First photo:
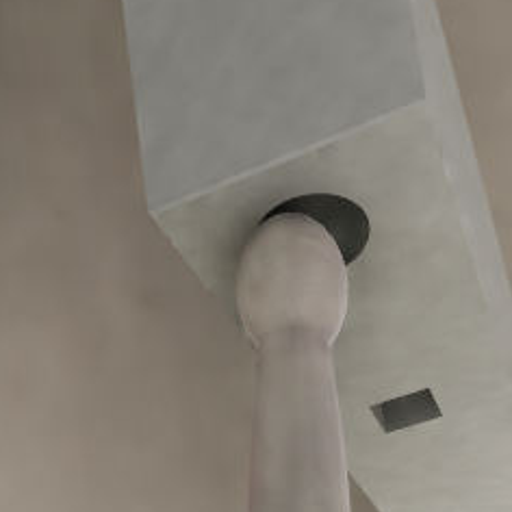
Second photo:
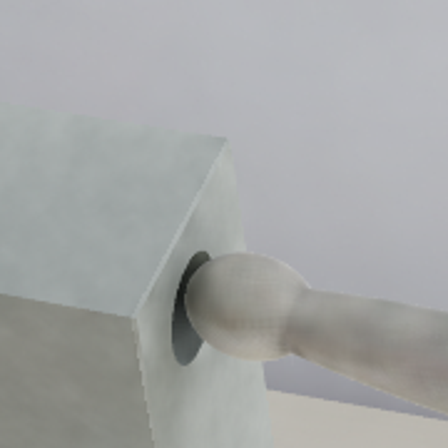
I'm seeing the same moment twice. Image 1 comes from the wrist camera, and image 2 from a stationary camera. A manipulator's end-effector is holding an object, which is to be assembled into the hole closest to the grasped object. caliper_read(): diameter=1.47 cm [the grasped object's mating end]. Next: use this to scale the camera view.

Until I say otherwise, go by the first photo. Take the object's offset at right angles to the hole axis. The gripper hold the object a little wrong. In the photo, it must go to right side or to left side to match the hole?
Right side
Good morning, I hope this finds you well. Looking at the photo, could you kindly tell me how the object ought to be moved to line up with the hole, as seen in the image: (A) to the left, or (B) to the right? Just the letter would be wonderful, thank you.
B
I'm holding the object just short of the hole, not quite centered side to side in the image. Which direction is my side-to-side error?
Leftward.
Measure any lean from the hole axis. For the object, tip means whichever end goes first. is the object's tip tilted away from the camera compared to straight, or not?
no
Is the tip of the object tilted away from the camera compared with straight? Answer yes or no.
no
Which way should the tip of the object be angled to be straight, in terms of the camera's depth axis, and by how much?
Away from the camera, 2.3°
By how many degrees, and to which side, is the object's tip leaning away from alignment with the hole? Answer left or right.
6.3 degrees, right
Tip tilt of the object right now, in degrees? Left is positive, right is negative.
-6.3°
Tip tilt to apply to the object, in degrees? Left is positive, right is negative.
+6.3°
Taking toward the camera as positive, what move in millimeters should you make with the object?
-4.4 mm
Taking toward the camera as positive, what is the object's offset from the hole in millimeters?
4.4 mm
